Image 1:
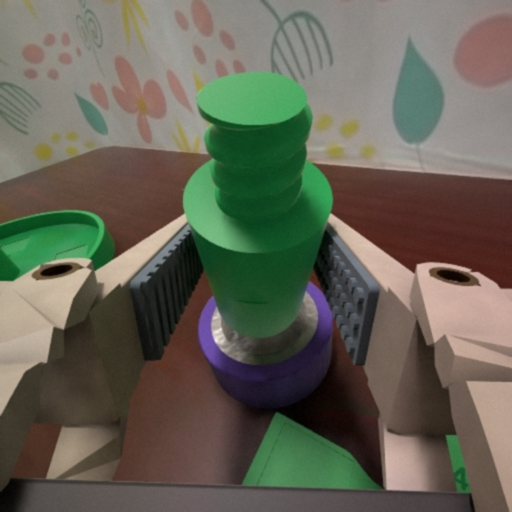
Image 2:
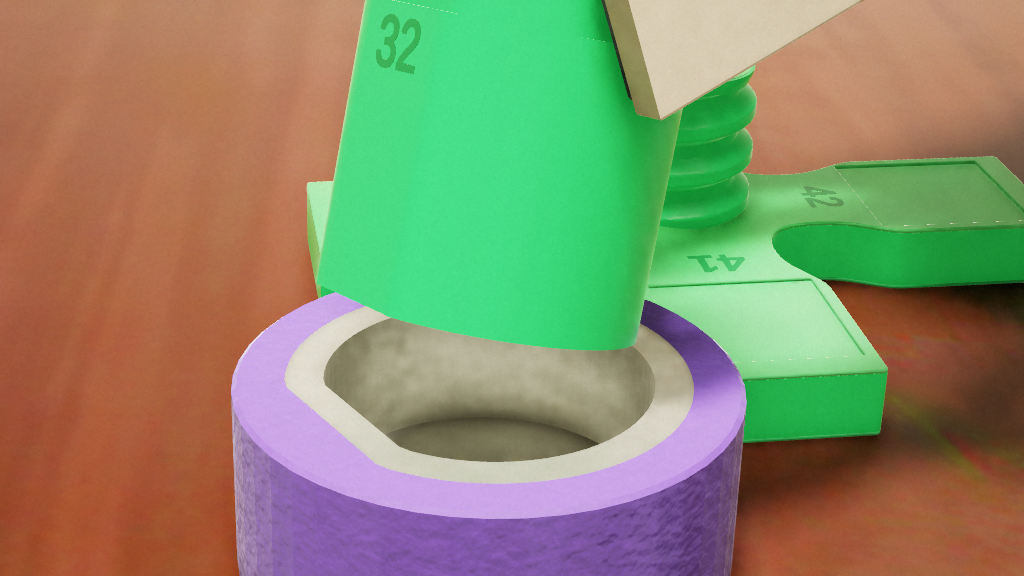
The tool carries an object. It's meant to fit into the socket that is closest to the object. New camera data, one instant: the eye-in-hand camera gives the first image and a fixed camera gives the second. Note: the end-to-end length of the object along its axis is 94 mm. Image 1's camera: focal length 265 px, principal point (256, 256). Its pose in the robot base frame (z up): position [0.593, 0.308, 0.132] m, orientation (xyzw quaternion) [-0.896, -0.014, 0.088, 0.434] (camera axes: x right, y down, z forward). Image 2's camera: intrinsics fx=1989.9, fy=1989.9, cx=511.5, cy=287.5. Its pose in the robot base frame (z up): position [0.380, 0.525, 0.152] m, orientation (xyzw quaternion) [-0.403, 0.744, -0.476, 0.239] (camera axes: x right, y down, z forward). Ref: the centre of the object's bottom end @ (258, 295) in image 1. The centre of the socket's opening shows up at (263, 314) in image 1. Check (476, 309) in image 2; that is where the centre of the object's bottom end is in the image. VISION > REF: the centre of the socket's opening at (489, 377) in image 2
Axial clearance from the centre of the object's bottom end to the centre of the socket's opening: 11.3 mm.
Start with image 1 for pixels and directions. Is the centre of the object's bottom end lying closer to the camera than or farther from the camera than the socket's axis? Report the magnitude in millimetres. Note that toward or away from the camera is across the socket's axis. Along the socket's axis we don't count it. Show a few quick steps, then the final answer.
Image 1: lower end at (258, 295), socket at (263, 314)
Image 2: lower end at (476, 309), socket at (489, 377)
Let g be the gap along the axis, d the offset away from image 1's camera, and s the offset to the right in image 1
s ≈ -0.3 mm
In image 1 it looks 9.7 mm out along the axis: 0.64 g + 0.77 d = 9.7
In image 2 it looks 8.7 mm out along the axis: 0.88 g - 0.35 d + 0.32 s = 8.7
Solving: g = 11.3 mm, d = 3.2 mm
=> 3.2 mm farther

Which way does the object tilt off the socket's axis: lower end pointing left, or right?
left

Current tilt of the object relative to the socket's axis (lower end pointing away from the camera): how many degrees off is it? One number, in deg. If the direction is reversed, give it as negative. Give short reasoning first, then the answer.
If it were straight, the object would be seen about 44° from end-on
It's seen about 26° from end-on
Its upper end leans 44 - 26 = 18° closer to the camera, so its lower end points farther from the camera
=> 18

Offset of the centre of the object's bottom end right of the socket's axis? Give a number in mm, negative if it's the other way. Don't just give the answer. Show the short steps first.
Lower end at (258, 295), socket at (263, 314)
Gap along the axis ≈ 11.3 mm
Pushed straight in, it lands at (261, 310)
Its miss has a component of 0.6 px left
Scale that way ≈ 1.94 px/mm
Offset = 0.6 / 1.94 = 0.3 mm
=> -0.3

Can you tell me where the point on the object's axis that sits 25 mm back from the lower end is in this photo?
(258, 268)

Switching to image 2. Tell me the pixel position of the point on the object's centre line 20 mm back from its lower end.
(505, 157)

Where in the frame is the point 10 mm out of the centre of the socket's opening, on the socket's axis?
(491, 309)

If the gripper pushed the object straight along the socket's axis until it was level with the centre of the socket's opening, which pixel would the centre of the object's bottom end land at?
(474, 386)
